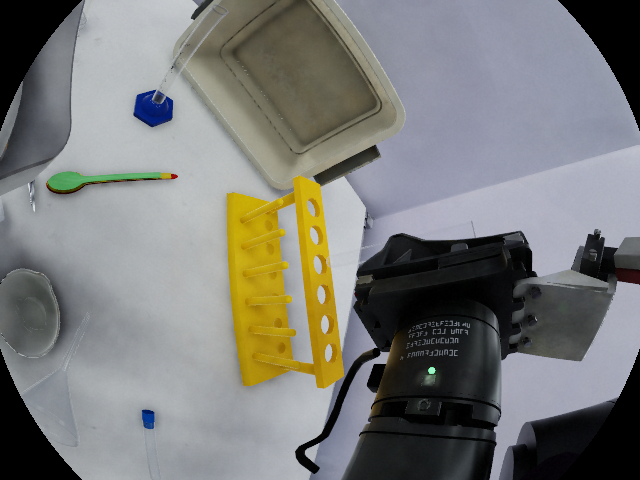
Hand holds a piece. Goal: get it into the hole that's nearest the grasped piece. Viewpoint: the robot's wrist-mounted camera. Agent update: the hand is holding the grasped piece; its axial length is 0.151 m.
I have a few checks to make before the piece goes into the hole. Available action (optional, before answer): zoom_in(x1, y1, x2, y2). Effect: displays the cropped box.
zoom_in(290, 220, 390, 320)
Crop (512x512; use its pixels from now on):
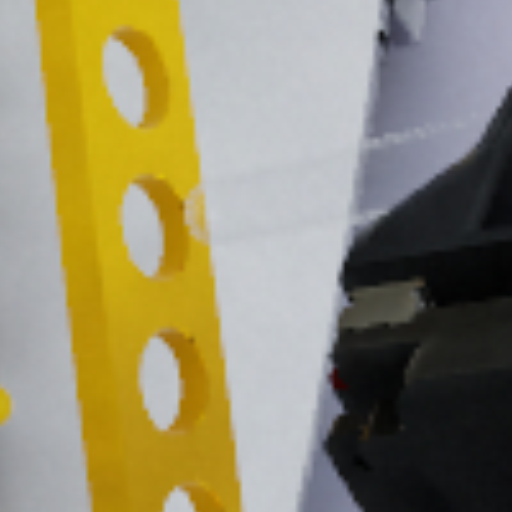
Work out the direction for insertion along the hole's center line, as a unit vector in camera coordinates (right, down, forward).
[-0.79, 0.22, 0.58]
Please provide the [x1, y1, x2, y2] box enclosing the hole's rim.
[122, 174, 189, 280]
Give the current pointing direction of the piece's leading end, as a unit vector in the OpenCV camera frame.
[-0.78, 0.22, 0.59]
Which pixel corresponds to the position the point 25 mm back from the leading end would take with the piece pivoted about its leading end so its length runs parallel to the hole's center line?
(292, 196)
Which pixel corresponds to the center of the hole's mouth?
(157, 227)
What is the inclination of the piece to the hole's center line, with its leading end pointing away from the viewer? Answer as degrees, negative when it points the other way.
1
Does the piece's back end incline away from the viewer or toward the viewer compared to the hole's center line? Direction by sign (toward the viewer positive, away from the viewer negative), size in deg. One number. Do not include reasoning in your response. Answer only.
1
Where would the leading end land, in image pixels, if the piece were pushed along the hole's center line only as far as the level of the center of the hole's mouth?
(181, 219)
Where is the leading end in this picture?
(192, 217)
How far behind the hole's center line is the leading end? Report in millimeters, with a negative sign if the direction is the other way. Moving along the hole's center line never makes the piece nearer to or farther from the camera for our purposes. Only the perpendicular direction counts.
9
